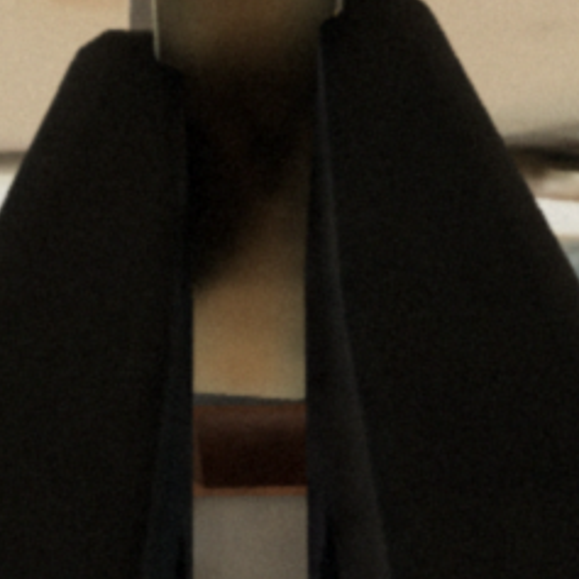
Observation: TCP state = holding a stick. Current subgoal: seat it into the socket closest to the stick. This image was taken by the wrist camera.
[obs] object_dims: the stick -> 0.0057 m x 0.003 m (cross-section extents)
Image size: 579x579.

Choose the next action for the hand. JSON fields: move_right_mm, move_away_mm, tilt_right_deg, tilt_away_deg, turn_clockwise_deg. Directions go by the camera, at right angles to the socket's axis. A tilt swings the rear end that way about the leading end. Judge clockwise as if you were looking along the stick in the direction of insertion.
{"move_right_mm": 0.3, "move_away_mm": -0.2, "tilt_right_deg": -1, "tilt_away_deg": -7, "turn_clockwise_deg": -5}
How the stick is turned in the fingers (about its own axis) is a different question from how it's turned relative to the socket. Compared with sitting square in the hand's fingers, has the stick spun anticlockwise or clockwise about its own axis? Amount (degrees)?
Clockwise, 5 degrees
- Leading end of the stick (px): (246, 368)
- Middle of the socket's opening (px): (256, 449)
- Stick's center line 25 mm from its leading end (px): (248, 29)
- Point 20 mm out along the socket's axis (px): (251, 309)
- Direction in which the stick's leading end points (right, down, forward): [-0.03, 0.49, 0.87]
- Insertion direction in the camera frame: [-0.01, 0.38, 0.92]
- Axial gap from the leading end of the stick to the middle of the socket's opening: 11.9 mm
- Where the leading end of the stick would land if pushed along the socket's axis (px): (250, 445)
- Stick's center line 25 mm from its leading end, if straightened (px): (234, 115)
